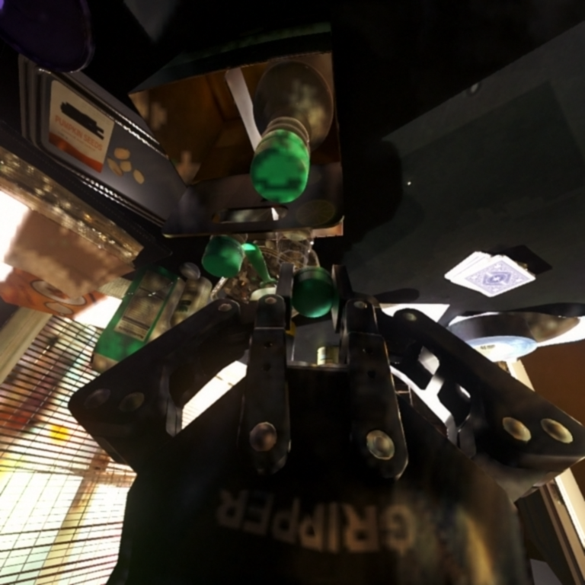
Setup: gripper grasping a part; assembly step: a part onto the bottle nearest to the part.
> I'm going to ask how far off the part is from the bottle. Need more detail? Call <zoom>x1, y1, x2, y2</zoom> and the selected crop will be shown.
<zoom>250, 240, 370, 360</zoom>
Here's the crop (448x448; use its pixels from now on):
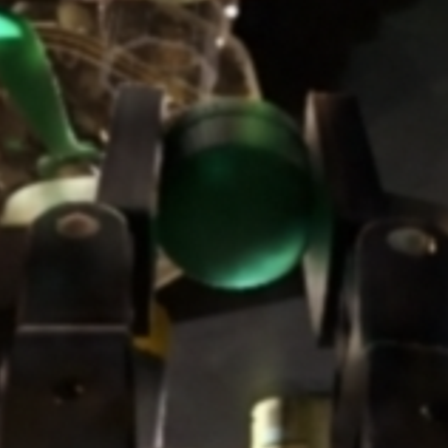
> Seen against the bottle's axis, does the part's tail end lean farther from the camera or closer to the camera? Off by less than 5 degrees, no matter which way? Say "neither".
closer
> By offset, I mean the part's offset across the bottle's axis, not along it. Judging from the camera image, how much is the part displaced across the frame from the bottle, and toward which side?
14.2 mm toward the right
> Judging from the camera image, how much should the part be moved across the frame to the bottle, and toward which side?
14.2 mm toward the left
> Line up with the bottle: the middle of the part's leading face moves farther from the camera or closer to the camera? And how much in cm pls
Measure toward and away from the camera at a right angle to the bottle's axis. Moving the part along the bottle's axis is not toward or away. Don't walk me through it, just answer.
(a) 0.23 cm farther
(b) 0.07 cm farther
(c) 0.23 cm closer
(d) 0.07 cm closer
c
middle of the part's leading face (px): (233, 165)
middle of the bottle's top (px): (156, 78)
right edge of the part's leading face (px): (309, 171)
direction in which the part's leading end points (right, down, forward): [0.06, -0.51, 0.86]
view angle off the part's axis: 28.9 degrees
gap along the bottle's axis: 1.53 cm
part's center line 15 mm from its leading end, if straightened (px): (228, 243)
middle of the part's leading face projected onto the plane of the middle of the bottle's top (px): (237, 94)
